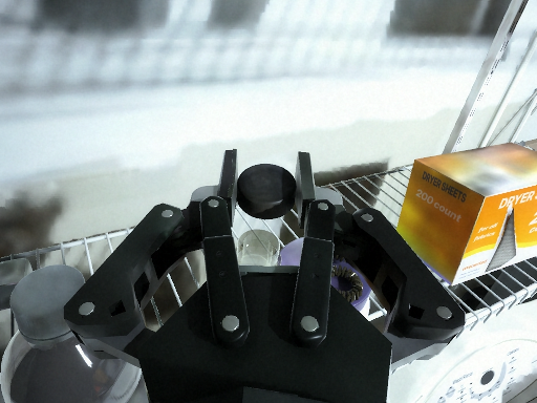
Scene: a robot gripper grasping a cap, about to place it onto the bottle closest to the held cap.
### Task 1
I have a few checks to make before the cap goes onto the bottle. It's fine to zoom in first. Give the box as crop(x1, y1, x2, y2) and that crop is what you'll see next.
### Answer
crop(190, 150, 340, 300)
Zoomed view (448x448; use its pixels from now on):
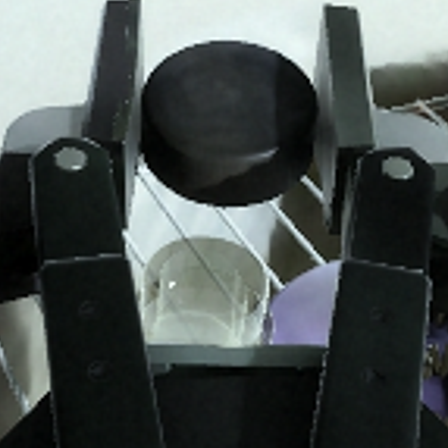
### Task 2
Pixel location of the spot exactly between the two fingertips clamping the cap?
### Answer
(229, 43)
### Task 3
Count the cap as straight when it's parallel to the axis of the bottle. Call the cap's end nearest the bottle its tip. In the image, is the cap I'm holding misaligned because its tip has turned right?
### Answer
Yes
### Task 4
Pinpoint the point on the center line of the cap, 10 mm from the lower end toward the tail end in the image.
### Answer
(229, 101)
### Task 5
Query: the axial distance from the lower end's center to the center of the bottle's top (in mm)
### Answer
33.2 mm
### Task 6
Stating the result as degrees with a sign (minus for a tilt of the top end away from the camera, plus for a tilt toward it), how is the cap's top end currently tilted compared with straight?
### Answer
+10°
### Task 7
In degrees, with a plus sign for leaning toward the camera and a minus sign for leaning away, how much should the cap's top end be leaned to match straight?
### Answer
-10°
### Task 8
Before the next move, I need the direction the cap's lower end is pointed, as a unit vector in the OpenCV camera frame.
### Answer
[-0.04, 0.69, 0.72]
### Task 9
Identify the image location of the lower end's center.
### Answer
(227, 143)
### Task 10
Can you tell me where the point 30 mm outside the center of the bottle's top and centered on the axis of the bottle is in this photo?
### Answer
(225, 150)
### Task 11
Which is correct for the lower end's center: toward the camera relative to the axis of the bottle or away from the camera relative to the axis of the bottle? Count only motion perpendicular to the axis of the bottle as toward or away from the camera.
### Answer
Toward
